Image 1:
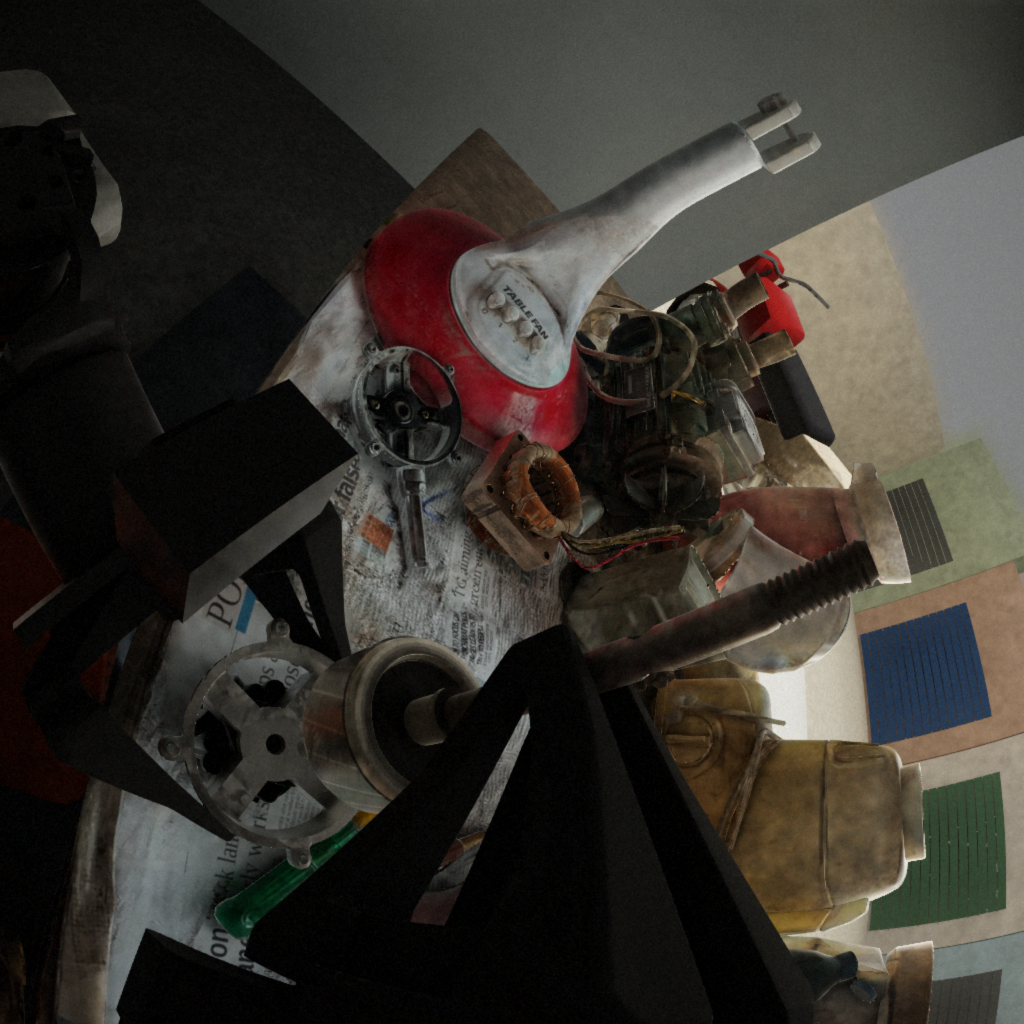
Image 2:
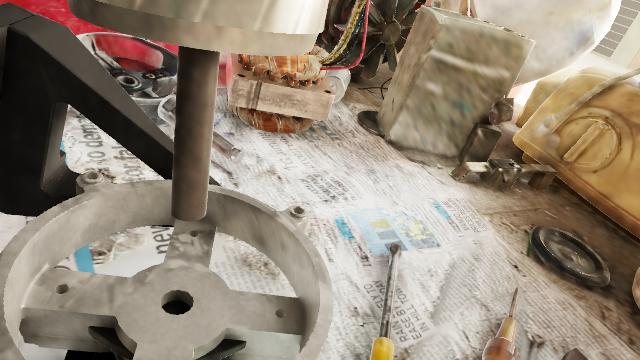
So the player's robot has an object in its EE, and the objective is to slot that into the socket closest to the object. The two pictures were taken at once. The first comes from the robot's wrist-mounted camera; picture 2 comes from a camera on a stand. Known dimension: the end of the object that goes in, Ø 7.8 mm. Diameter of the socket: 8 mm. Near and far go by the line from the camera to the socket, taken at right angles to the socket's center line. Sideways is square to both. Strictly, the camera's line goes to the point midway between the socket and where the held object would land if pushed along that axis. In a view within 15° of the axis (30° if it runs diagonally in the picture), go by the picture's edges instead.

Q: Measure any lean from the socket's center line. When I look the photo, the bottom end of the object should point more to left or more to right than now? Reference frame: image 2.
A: left
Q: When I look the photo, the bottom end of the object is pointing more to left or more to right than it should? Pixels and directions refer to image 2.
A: right
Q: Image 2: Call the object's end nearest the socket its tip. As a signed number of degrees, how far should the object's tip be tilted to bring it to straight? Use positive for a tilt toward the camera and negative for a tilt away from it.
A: -7°
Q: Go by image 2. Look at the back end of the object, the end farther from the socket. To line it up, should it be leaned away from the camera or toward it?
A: Toward it
